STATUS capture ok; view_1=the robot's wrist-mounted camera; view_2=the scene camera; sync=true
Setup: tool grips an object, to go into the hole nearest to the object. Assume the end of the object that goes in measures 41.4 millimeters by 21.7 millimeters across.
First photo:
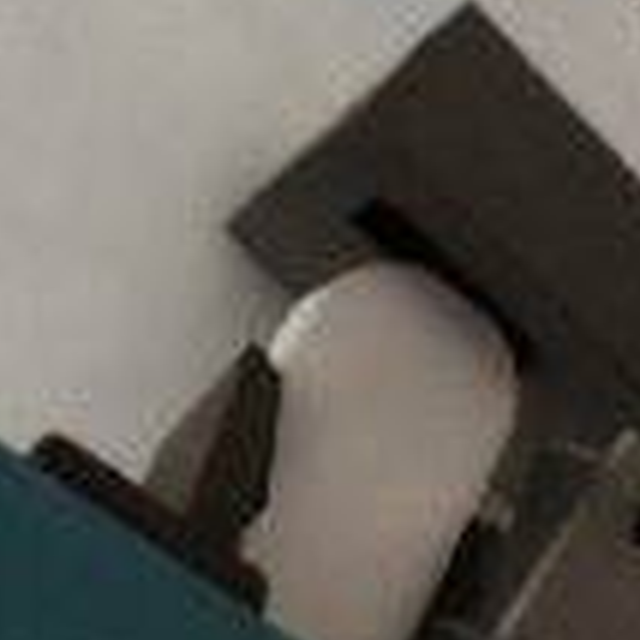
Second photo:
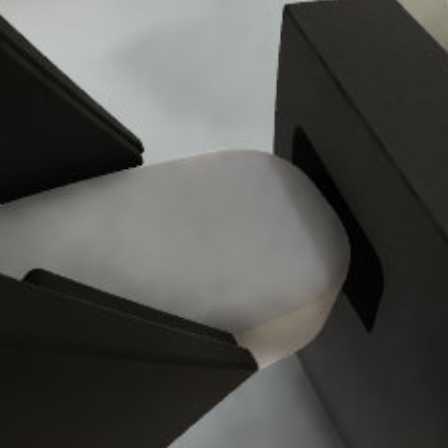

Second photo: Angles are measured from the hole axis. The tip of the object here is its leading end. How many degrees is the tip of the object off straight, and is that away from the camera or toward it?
15.1°, away from the camera
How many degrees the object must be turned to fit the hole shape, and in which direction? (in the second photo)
1.8° counterclockwise
